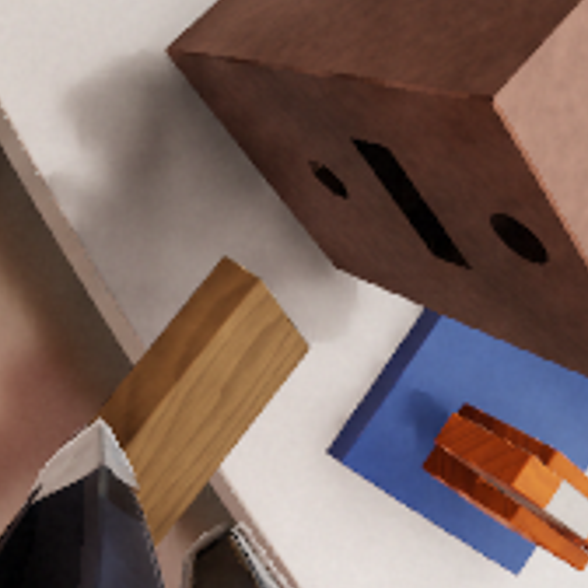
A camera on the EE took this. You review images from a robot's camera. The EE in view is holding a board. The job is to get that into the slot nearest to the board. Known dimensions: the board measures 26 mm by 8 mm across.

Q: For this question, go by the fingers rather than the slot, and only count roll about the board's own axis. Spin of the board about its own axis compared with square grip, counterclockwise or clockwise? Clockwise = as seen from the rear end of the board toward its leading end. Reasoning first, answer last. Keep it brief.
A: Across its leading end, its midline runs from [252, 291] to [289, 316]
Square in the fingers, that would run from [257, 297] to [284, 309]
So it's rolled about 27° clockwise
=> Clockwise
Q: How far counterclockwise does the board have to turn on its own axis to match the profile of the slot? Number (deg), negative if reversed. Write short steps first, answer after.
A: Across its leading end, its midline runs from [252, 291] to [289, 316]
Matched to the slot, that would run from [257, 297] to [284, 310]
So it's rolled about 26° clockwise
=> 26
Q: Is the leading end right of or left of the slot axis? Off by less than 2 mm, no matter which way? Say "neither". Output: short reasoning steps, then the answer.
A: Leading end at [270, 303], slot at [412, 205]
Gap along the axis ≈ 26.8 mm
Pushed straight in, it lands at [382, 182]
Its miss has a component of 37.4 px left
Scale that way ≈ 6.24 px/mm
Offset = 37.4 / 6.24 = 6.0 mm
=> Left
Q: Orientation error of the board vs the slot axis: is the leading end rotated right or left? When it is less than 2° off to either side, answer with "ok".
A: Left
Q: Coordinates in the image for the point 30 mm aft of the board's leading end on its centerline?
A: [149, 456]
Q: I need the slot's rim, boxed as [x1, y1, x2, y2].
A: [348, 137, 473, 271]
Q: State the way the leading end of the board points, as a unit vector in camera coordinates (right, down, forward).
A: [0.59, -0.75, 0.29]
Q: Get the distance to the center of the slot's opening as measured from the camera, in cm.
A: 16.1 cm
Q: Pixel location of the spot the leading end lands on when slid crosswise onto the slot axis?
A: [300, 328]
